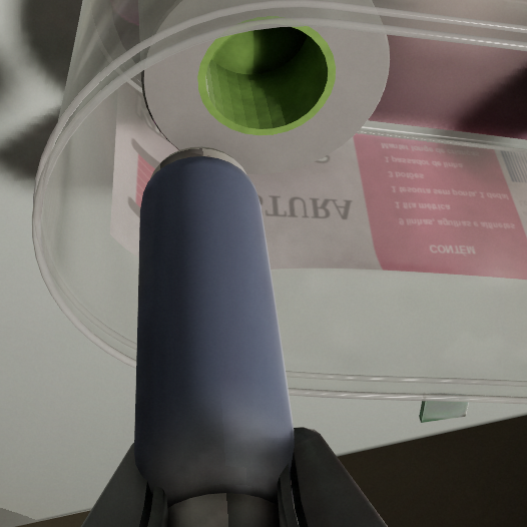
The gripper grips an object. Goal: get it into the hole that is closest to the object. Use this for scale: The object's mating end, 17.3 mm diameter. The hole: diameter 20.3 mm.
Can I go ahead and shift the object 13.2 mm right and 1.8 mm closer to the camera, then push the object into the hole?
No. Tilt the object's tail end 3.2° farther from the camera, pivoting on its leading end. Then make that move, and guide it straight in.
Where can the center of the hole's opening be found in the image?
[267, 78]
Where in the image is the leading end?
[199, 186]
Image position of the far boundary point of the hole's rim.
[274, 128]
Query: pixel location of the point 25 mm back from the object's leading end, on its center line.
[210, 309]
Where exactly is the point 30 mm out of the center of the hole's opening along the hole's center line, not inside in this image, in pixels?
[296, 198]
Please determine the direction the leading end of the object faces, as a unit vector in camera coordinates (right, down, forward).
[-0.08, -0.56, 0.82]
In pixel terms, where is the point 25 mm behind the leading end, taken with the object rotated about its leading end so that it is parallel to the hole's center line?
[214, 317]
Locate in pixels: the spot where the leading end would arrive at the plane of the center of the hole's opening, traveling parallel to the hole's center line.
[189, 101]
